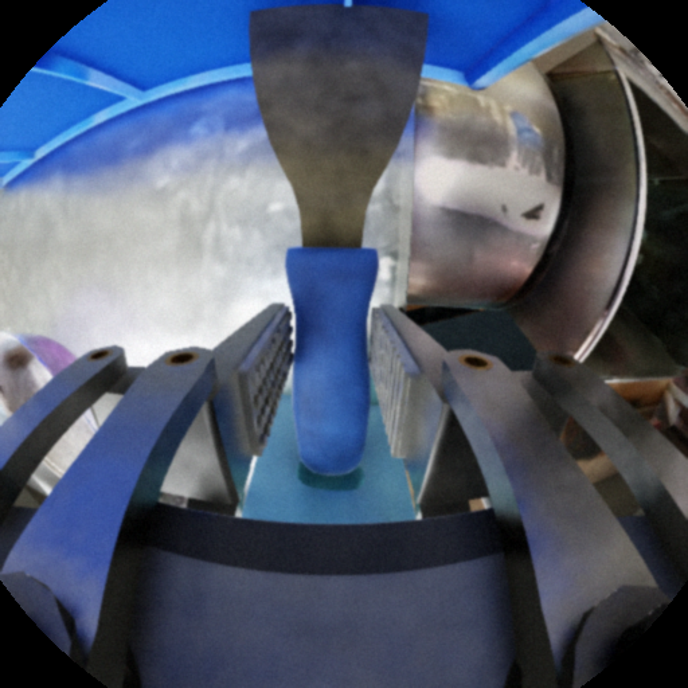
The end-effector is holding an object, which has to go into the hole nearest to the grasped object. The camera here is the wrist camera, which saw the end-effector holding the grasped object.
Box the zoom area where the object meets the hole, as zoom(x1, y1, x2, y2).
zoom(200, 240, 510, 550)
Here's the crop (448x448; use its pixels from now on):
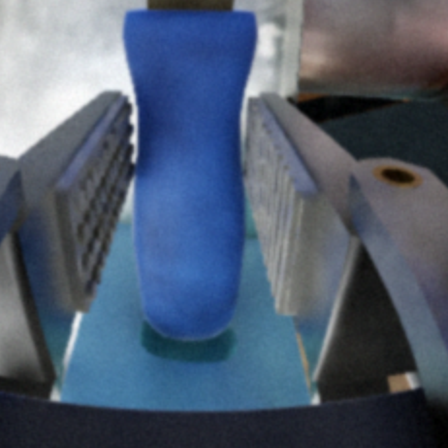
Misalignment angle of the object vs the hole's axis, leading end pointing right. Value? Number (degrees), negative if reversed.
8
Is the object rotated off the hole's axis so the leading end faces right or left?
Right
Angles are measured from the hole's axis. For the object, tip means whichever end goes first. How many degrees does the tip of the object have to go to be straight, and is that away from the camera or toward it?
2°, toward the camera
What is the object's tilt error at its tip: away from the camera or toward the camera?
The tip is off by 2° away from the camera.
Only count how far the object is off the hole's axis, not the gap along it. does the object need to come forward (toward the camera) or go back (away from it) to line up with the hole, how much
forward, 1.9 mm
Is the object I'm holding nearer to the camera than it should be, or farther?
It's farther than it should be.
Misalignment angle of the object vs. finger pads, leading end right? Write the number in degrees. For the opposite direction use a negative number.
0
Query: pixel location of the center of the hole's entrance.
[188, 338]
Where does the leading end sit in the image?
[189, 331]
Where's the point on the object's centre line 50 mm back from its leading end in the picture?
[188, 216]
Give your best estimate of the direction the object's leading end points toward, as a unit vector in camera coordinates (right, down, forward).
[-0.02, 0.90, 0.44]
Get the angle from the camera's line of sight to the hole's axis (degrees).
39°
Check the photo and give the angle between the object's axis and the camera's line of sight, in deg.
39°
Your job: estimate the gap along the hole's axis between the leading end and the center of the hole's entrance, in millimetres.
1.6 mm
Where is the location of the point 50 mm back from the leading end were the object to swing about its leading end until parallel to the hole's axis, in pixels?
[213, 217]
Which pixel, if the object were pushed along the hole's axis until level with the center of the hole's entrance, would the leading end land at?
[188, 334]
